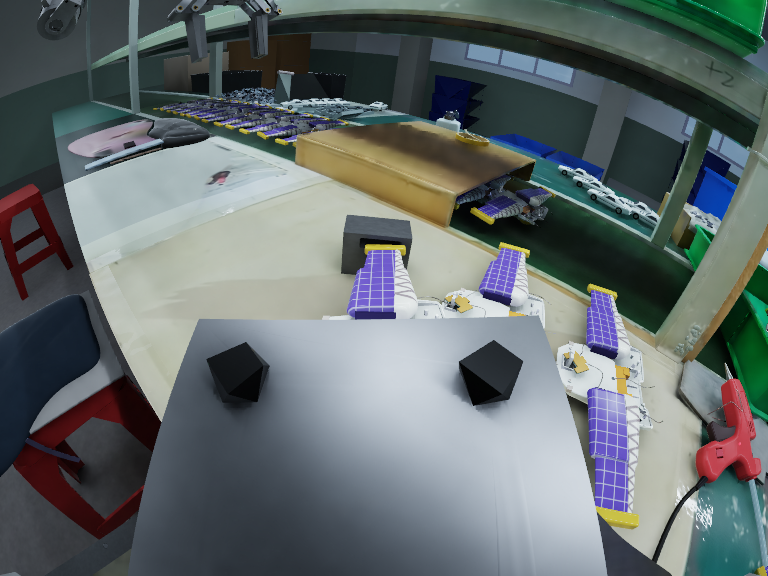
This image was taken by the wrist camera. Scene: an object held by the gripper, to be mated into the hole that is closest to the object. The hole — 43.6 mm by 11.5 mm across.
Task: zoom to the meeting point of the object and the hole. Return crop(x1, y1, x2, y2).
crop(320, 210, 470, 360)
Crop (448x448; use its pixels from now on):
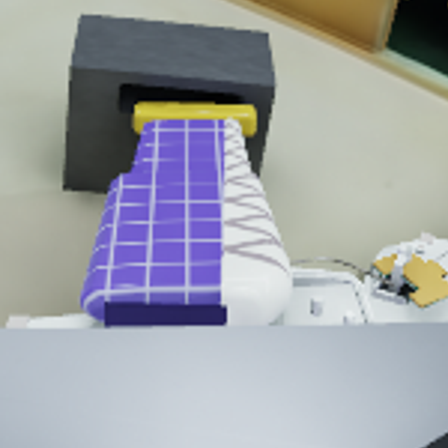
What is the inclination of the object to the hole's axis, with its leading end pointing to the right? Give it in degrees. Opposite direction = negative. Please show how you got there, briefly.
Leading end at (194, 113)
50 mm back along its center line: (195, 180)
If it were straight, that would be at (196, 199)
The difference has a component of 0.6 px to the left
At about 3.36 px/mm, that's 0.6 / 3.36 = 0.2 mm
Its tail end leans asin(0.2 / 50) = 0° that way
Final answer: 0
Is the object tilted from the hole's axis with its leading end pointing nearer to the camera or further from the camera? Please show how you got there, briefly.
Leading end at (194, 113)
50 mm back along its center line: (195, 180)
If it were straight, that would be at (196, 199)
The difference has a component of 17.6 px nearer to the camera
At about 2.75 px/mm, that's 17.6 / 2.75 = 6.4 mm
Its tail end leans asin(6.4 / 50) = 7° that way, so its leading end points further from the camera
Final answer: further
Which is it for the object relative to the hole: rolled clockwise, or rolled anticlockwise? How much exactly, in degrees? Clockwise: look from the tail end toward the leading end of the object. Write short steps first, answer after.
Across its leading end, its midline runs from (135, 112) to (254, 114)
Matched to the hole, that would run from (135, 107) to (253, 119)
So it's rolled about 5° anticlockwise
Final answer: 5° anticlockwise
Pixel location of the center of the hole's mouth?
(181, 103)
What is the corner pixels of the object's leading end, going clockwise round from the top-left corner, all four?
(135, 100), (254, 103), (253, 125), (135, 123)
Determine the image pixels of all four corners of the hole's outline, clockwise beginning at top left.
(118, 82), (246, 95), (241, 123), (116, 111)
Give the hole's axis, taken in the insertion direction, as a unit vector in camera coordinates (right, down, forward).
[-0.01, -0.61, 0.79]
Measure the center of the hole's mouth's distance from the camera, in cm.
35.4 cm
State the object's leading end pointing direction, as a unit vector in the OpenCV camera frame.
[0.00, -0.50, 0.86]
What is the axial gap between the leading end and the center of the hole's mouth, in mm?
4.3
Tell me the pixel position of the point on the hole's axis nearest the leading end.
(181, 109)
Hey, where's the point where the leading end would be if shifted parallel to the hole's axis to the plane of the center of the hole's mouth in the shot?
(194, 106)
